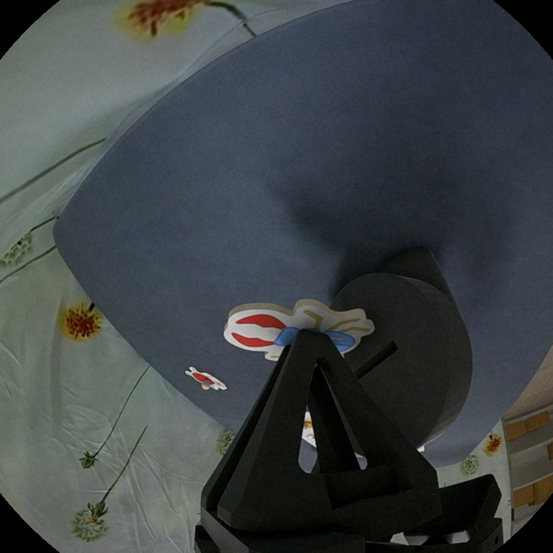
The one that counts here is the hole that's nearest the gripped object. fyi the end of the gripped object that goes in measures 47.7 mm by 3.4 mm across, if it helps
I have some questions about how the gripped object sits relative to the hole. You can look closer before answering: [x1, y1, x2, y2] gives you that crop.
[140, 190, 410, 460]
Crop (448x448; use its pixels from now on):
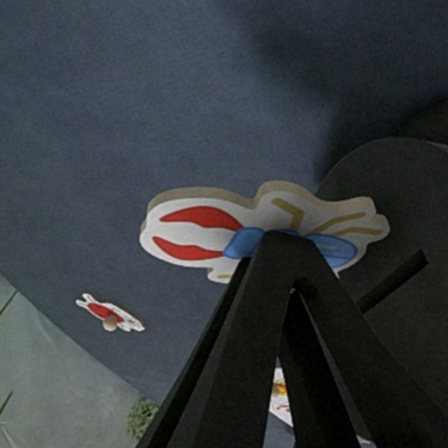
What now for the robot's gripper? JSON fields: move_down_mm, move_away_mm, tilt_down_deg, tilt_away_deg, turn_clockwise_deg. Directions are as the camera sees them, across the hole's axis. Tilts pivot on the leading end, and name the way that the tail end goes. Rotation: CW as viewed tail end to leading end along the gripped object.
{"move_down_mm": 13.8, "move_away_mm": -0.8, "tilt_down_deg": 8, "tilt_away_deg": -3, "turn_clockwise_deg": -1}
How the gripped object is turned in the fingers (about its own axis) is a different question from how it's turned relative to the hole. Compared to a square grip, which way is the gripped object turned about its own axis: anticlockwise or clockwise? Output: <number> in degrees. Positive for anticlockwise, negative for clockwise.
0
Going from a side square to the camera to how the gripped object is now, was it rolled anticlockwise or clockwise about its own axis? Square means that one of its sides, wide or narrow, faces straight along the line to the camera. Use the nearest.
Anticlockwise
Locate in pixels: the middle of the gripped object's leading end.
(359, 255)
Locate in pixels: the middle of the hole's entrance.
(373, 297)
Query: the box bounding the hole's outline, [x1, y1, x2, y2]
[330, 247, 428, 334]
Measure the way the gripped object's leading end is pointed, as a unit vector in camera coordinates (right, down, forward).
[0.94, 0.23, 0.26]
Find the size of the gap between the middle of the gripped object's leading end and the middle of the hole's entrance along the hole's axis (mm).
5 mm
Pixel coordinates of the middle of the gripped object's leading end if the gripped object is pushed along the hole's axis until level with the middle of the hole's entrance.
(369, 254)
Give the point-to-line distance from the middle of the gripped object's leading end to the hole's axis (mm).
14 mm
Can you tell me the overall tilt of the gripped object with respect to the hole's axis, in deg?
9°
